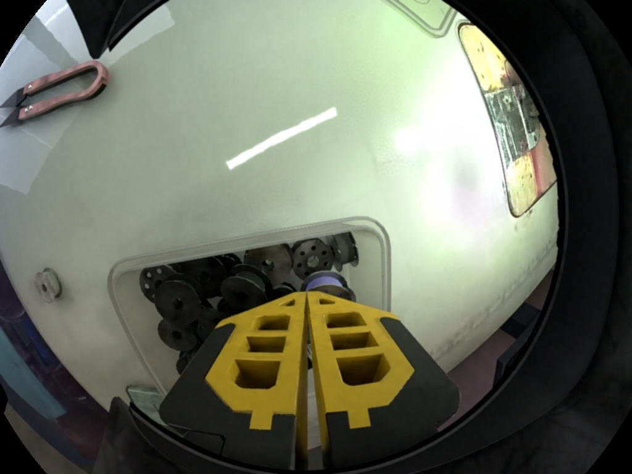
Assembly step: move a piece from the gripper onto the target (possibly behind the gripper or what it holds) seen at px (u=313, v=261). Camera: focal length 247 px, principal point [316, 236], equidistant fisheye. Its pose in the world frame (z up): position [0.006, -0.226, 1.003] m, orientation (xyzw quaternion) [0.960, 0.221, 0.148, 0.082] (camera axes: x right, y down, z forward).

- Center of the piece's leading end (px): [324, 289]
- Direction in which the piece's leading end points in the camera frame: [-0.08, -0.50, 0.86]
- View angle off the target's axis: 23°
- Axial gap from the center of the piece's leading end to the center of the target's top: 14.7 mm
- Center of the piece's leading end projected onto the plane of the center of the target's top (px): [315, 277]
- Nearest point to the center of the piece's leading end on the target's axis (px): [321, 272]
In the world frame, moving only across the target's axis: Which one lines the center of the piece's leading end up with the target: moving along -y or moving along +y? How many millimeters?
6.6 mm +y
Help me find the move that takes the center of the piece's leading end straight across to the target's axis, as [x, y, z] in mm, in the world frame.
[-4.9, 6.6, 0.0]
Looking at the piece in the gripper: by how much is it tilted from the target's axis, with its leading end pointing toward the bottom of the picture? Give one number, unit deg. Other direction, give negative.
-17
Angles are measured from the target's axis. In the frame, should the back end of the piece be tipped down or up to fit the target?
up
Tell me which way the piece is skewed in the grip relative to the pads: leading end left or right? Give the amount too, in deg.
Unclear from this view: probably between 28° left and 18° right. A closer look or another angle would help.
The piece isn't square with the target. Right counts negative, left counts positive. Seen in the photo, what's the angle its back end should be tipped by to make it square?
-9°
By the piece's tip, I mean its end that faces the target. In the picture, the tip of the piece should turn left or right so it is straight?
left
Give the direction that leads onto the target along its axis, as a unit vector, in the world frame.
[0.00, 0.00, -1.00]
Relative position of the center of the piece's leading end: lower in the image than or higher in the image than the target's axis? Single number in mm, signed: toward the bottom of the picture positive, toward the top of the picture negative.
+8.1
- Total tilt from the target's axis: 19°
